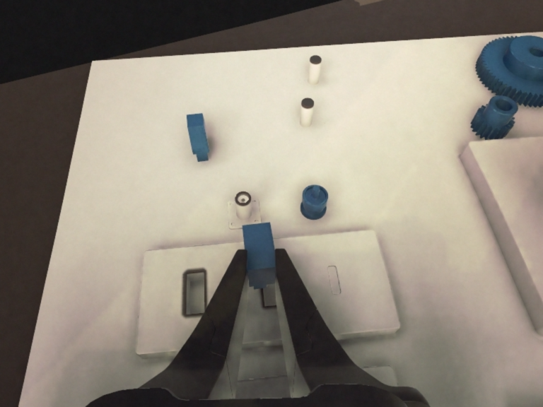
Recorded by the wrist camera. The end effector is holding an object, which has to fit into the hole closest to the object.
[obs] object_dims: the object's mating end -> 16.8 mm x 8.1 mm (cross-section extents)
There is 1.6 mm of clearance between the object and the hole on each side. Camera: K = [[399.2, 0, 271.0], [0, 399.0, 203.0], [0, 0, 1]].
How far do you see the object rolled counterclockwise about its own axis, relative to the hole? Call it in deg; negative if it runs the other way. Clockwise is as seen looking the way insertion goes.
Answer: 1.9
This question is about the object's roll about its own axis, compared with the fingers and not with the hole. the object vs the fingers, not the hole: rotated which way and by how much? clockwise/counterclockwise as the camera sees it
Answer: counterclockwise, 6.9°
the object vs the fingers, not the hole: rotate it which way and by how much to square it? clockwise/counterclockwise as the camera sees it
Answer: clockwise, 6.9°
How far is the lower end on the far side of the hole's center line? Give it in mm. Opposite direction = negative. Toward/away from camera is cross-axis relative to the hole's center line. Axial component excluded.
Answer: 4.9
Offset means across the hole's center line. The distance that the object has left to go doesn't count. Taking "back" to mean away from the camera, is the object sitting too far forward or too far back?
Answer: too far back
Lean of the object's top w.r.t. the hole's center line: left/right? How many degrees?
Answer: right, 0.6°
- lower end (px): [260, 271]
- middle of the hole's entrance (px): [274, 284]
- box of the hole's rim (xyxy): [261, 264, 288, 305]
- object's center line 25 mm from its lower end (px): [259, 246]
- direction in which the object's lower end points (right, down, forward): [-0.01, 0.55, 0.83]
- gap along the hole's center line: 4.3 mm
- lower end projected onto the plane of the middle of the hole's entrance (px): [260, 275]
